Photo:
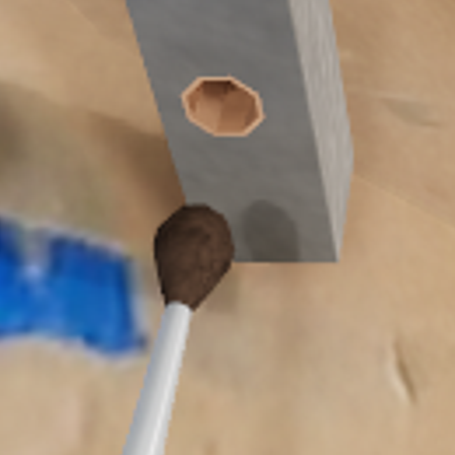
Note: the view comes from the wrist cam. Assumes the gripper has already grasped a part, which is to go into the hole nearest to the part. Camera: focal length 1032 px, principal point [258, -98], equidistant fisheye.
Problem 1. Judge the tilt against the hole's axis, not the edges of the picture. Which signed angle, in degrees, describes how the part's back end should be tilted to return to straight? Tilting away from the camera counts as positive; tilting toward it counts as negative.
+5°
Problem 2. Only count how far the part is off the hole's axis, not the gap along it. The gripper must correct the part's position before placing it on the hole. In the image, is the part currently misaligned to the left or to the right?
To the right
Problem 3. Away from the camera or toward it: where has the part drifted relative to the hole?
Toward it
